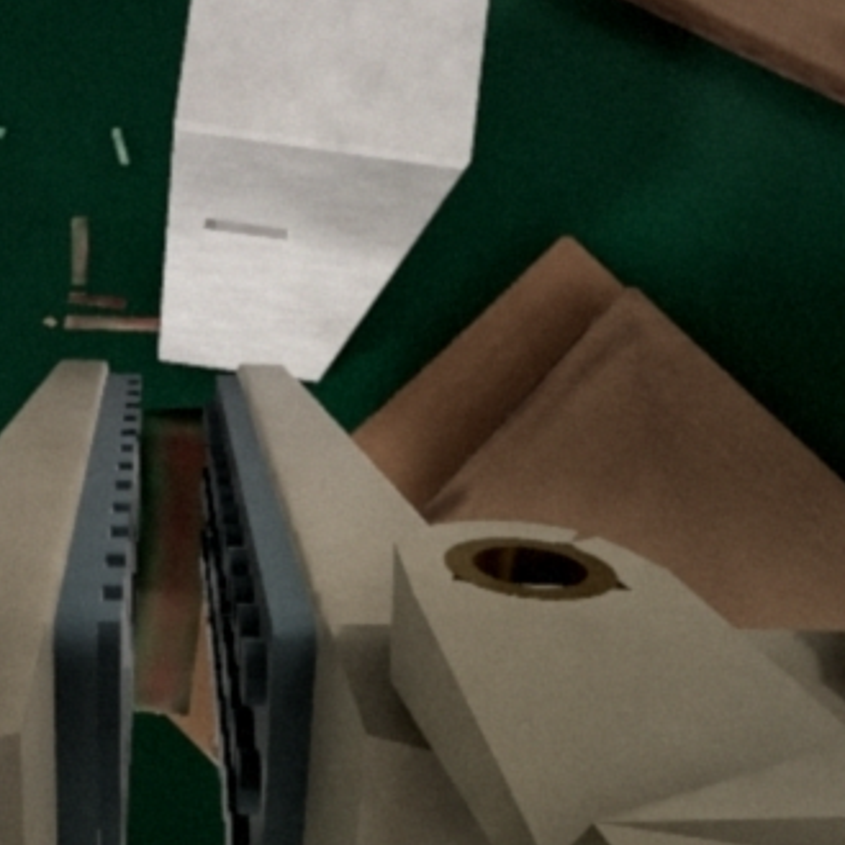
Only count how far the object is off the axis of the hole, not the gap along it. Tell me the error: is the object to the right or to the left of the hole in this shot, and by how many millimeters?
To the left, 3.7 millimeters
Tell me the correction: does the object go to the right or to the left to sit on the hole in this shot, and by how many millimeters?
To the right, 3.7 millimeters
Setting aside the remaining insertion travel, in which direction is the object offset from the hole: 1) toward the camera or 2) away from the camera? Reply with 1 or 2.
1
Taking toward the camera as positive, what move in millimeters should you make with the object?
-3.3 mm
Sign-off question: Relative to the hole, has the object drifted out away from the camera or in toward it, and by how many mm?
In toward the camera, 3.3 mm
